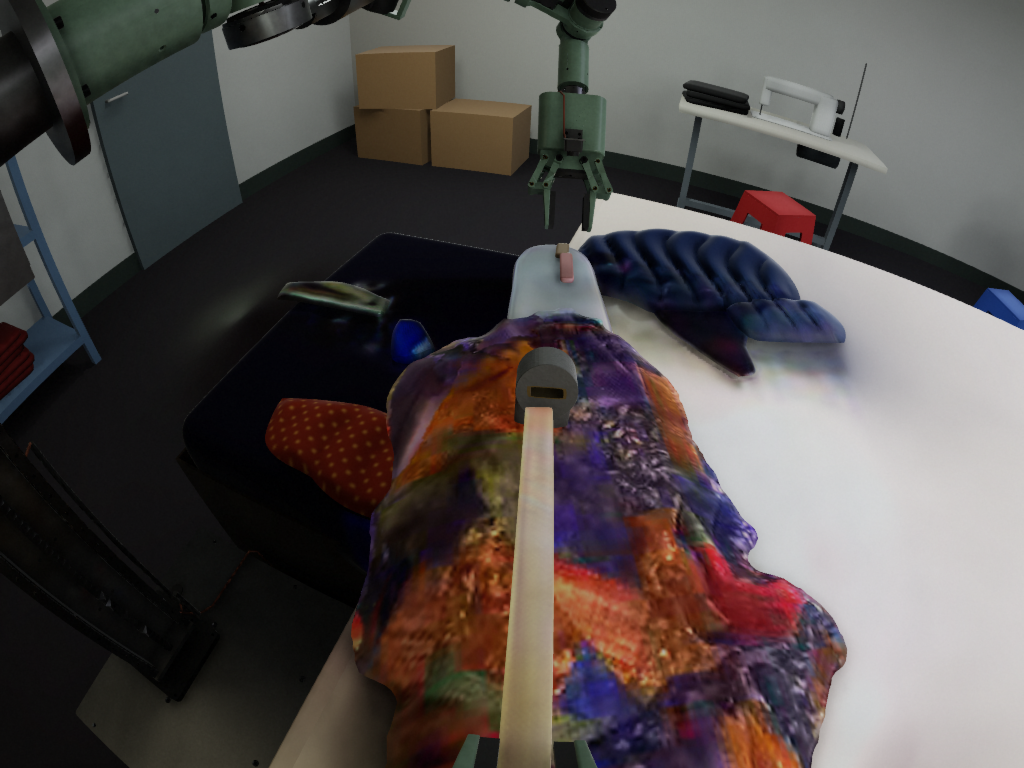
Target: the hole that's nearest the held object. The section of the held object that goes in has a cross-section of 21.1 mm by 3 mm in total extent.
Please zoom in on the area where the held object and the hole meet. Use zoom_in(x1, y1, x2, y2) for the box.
zoom_in(480, 360, 610, 490)
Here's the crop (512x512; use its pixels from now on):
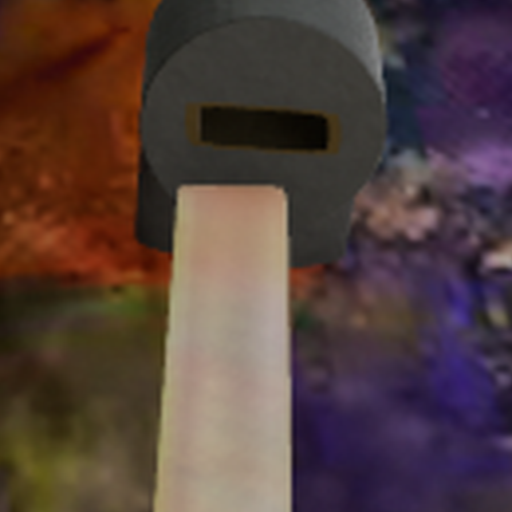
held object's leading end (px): (233, 189)
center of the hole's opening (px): (263, 129)
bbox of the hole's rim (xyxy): [196, 106, 329, 151]
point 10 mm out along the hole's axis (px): (263, 154)
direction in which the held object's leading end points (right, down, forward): [0.06, -0.49, 0.87]
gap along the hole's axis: 21.1 mm
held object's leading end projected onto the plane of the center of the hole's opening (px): (233, 135)
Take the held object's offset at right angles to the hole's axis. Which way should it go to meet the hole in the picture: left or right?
Right
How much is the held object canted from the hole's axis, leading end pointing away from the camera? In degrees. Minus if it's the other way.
-1
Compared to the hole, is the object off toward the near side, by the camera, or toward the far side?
Toward the far side, 1.4 mm.
